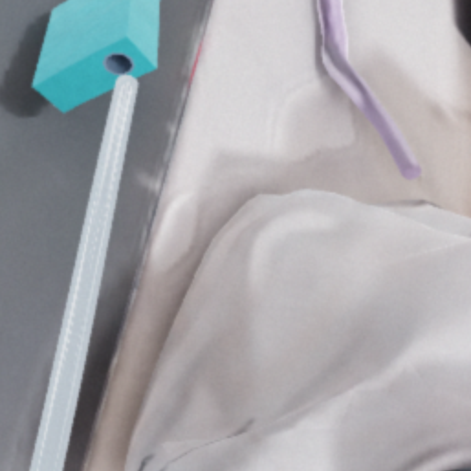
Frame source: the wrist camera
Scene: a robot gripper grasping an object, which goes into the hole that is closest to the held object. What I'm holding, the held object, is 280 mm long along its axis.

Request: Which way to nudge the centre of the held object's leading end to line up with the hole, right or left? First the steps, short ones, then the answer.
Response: Leading end at (127, 79), hole at (118, 63)
Gap along the axis ≈ 1.1 mm
Pushed straight in, it lands at (128, 77)
Its miss has a component of 10.8 px right
Scale that way ≈ 3.26 px/mm
Offset = 10.8 / 3.26 = 3.3 mm
Final answer: Left
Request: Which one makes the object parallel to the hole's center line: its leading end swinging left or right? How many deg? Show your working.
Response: Leading end at (127, 79)
50 mm back along its center line: (105, 187)
If it were straight, that would be at (116, 190)
The difference has a component of 10.9 px left
At about 3.8 px/mm, that's 10.9 / 3.8 = 2.9 mm
Its rear end leans asin(2.9 / 50) = 3° that way, so its leading end points right
Final answer: Left, 3°
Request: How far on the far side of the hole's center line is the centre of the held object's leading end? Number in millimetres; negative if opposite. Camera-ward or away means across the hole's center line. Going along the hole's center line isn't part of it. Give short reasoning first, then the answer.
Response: Leading end at (127, 79), hole at (118, 63)
Gap along the axis ≈ 1.1 mm
Pushed straight in, it lands at (128, 77)
Its miss has a component of 12.0 px to the far side
Scale that way ≈ 2.33 px/mm
Offset = 12.0 / 2.33 = 5.2 mm
Final answer: 5.2
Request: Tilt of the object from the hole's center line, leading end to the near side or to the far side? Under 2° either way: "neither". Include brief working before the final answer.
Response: If it were straight, the object would be seen about 38° from end-on
It's seen about 38° from end-on
Its rear end leans 38 - 38 = 0°
Final answer: neither
